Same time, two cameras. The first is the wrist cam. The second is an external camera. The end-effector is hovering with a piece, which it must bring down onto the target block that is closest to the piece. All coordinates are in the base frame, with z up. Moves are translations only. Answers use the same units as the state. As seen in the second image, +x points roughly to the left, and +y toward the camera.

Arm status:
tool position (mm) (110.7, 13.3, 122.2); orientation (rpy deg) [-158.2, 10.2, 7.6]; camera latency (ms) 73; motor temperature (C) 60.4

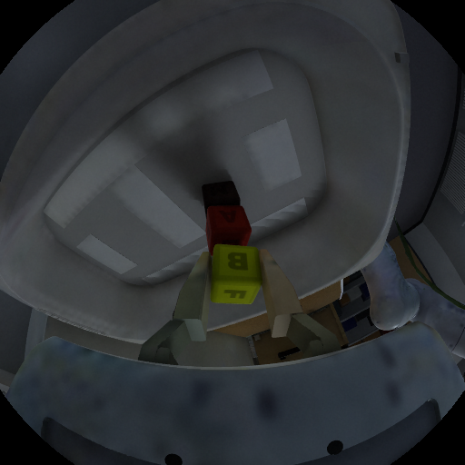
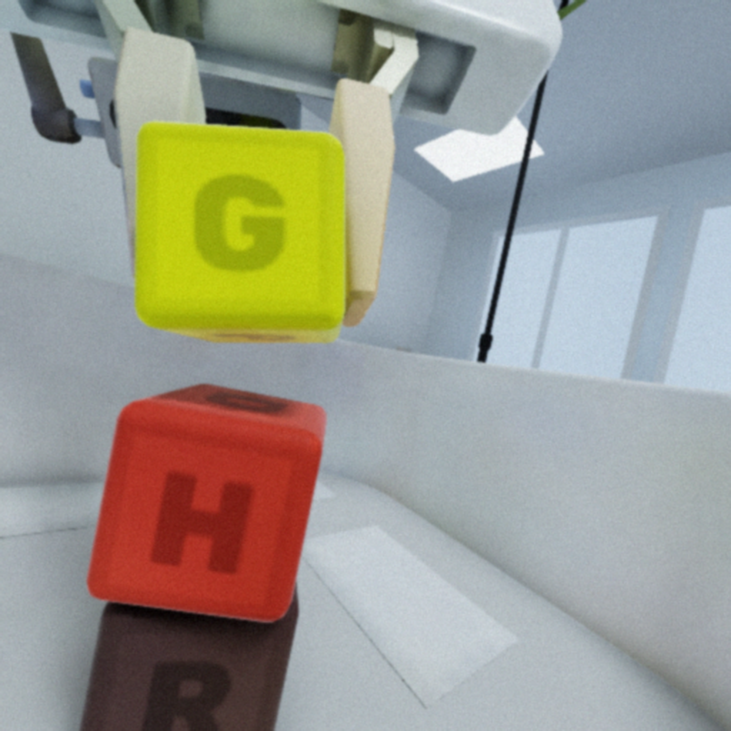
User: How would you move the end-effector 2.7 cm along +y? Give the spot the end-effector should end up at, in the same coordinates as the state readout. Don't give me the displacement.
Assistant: (110.7, 40.3, 122.2)
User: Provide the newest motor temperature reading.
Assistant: 60.4 C
